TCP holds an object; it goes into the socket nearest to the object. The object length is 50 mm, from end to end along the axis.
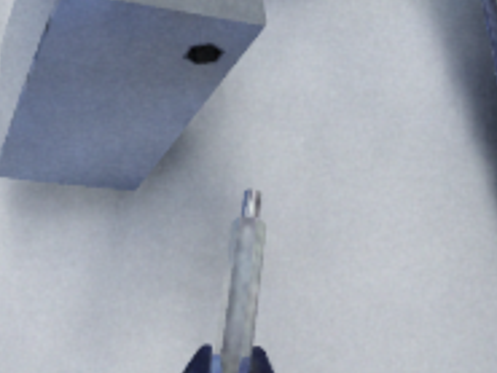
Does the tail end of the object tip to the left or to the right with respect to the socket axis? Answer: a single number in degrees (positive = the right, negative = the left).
-13

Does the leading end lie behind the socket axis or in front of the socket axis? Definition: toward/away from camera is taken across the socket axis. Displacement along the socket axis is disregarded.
Behind

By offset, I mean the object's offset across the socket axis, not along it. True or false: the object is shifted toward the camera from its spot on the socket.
False

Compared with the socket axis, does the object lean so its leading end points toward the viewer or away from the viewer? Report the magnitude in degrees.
7 degrees away

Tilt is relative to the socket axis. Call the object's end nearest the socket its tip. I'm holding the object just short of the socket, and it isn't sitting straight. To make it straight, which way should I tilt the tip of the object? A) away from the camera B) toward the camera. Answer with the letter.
B

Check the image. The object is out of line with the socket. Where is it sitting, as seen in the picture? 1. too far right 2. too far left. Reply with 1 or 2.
1

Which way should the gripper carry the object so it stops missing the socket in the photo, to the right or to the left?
It should carry it to the left.

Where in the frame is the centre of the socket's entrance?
[204, 54]

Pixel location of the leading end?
[253, 193]

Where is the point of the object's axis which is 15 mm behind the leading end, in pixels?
[242, 278]

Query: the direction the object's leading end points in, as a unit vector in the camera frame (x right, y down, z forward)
[0.08, -0.73, 0.68]

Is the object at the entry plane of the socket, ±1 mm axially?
No

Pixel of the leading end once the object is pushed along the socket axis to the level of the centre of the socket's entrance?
[237, 66]

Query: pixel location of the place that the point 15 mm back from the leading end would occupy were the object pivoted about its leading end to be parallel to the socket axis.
[265, 282]
